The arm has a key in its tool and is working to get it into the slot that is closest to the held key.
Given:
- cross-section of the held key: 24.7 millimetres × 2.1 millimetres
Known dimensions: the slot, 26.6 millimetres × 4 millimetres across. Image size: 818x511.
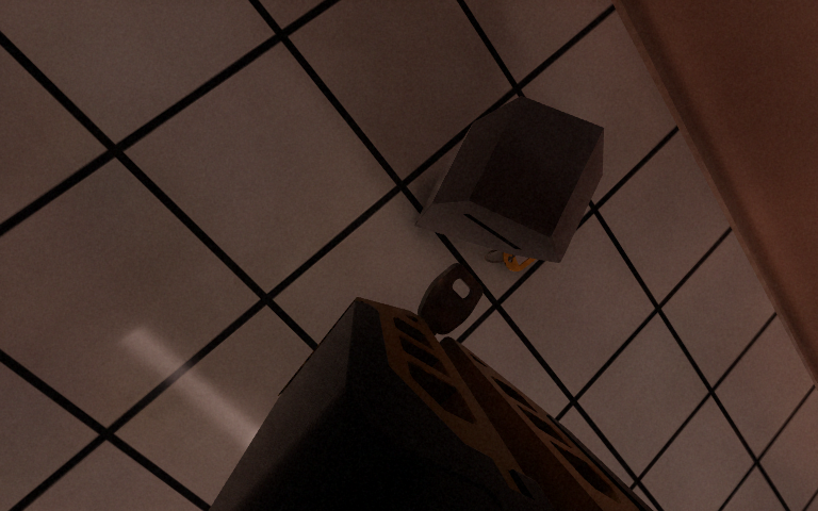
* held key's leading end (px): (471, 276)
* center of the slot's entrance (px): (493, 232)
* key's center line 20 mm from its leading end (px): (435, 320)
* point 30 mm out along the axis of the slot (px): (455, 308)
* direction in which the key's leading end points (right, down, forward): [0.64, -0.76, 0.06]
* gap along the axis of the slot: 17.4 mm
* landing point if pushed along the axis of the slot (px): (493, 232)
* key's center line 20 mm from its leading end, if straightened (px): (446, 327)
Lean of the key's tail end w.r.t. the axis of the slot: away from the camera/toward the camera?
toward
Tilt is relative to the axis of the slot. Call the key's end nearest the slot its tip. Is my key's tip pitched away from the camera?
Yes.
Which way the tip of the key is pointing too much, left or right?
It points too much to the right.
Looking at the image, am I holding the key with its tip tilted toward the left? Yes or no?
No
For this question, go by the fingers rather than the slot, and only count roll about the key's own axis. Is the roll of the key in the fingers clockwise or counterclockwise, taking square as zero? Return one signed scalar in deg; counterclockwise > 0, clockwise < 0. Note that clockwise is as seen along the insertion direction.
-25
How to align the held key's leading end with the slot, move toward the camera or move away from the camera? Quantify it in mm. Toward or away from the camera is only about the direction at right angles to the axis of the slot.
away, 0.4 mm
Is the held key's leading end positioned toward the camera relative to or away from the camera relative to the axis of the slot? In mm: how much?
toward, 0.4 mm
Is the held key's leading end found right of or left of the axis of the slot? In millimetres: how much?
0.0 mm
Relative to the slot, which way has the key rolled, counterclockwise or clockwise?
clockwise
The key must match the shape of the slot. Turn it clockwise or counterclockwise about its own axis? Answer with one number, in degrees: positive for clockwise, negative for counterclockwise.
-17
